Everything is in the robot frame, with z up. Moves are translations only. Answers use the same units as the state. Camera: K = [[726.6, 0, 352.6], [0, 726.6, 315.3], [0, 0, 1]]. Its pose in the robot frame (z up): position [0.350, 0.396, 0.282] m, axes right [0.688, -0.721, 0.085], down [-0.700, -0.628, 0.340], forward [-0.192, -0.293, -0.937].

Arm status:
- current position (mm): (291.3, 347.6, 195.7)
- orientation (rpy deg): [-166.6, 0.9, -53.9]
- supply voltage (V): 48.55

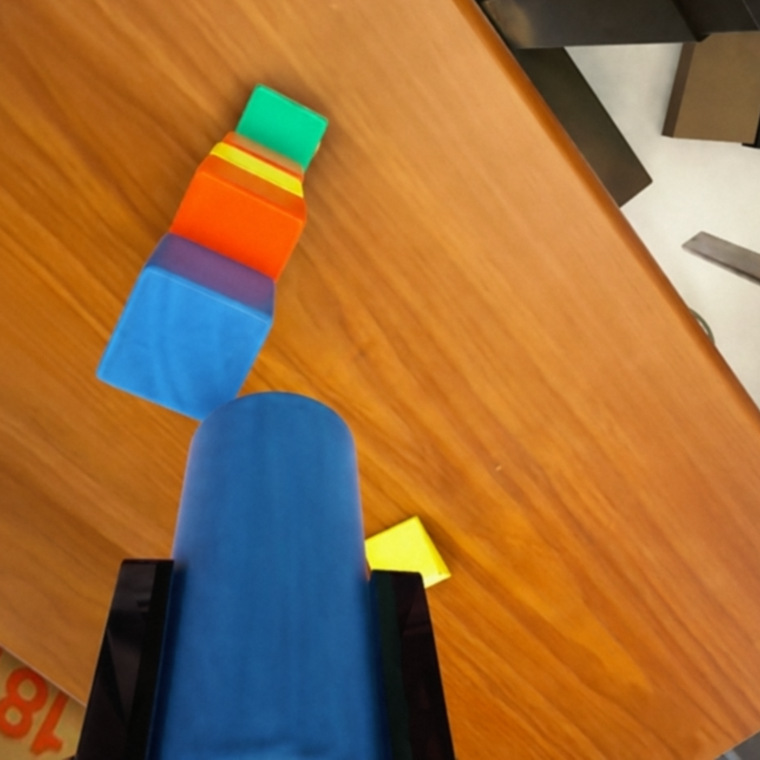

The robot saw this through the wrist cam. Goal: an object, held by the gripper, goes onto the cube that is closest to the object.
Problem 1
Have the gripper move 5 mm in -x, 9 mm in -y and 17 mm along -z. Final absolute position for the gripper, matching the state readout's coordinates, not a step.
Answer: (286.3, 338.6, 178.7)
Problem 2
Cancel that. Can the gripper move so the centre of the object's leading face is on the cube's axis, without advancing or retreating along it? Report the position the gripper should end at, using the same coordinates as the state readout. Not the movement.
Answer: (283.7, 367.2, 195.7)
